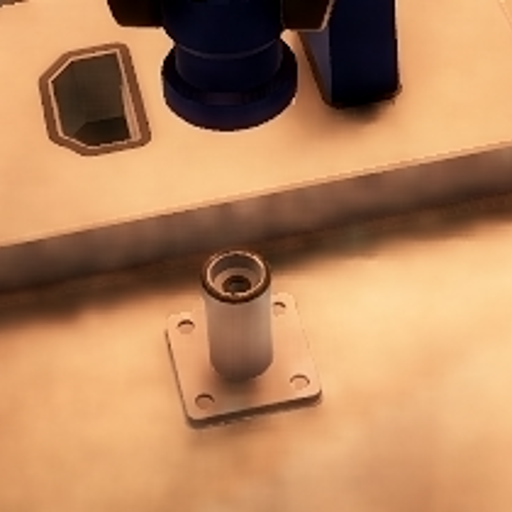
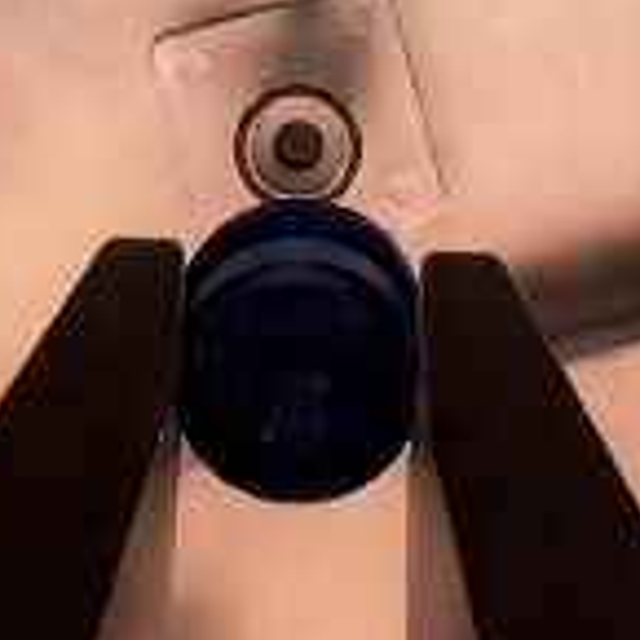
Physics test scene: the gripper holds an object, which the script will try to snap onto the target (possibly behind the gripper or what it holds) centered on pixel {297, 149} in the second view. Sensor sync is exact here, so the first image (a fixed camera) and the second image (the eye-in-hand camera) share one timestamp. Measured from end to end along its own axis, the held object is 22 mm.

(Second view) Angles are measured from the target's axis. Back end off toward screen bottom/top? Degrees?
Toward screen bottom, 4°
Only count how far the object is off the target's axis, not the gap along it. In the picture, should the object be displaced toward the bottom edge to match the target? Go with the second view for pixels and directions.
No
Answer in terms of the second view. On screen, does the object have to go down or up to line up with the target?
Up
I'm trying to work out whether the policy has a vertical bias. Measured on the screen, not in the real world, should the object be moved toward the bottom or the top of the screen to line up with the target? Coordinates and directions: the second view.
Top
